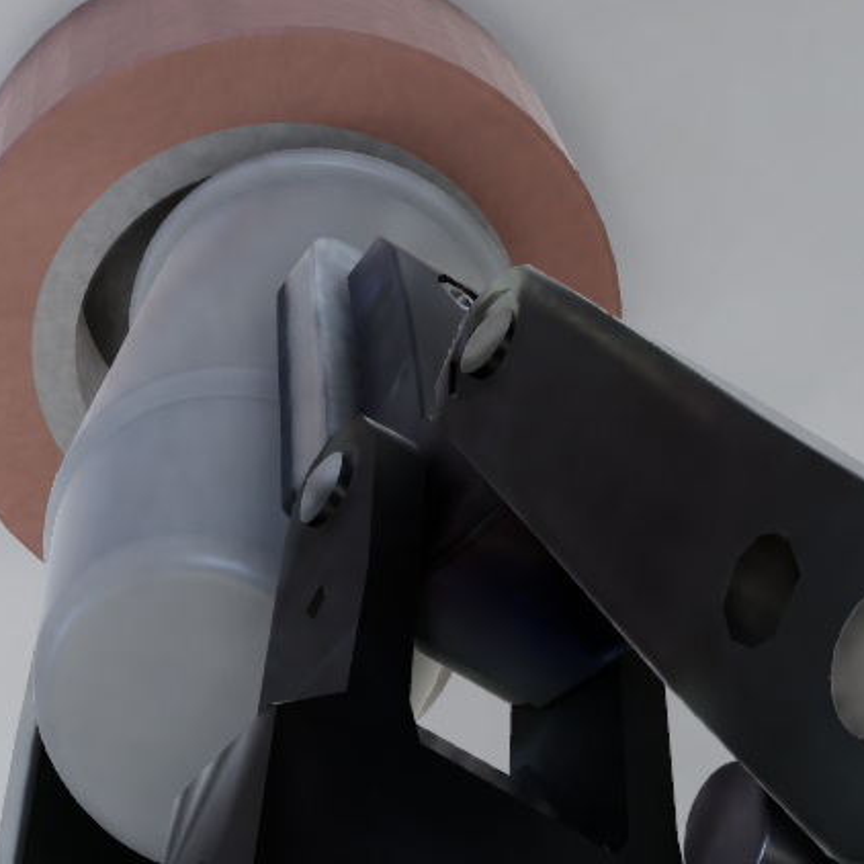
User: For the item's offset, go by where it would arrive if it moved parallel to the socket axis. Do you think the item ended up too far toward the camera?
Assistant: Yes

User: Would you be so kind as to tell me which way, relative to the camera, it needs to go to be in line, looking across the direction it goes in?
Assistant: Away from the camera

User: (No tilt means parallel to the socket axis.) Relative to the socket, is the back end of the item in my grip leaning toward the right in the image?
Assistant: No

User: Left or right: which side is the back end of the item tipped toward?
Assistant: Left

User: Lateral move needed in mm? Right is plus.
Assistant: -6 mm

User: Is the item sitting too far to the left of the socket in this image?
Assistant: No

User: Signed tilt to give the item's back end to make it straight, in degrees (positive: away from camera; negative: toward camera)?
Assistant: +10°

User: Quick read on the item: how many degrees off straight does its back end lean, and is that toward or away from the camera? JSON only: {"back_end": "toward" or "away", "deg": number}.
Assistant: {"back_end": "toward", "deg": 10}

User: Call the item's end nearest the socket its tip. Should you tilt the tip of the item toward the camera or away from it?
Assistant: toward
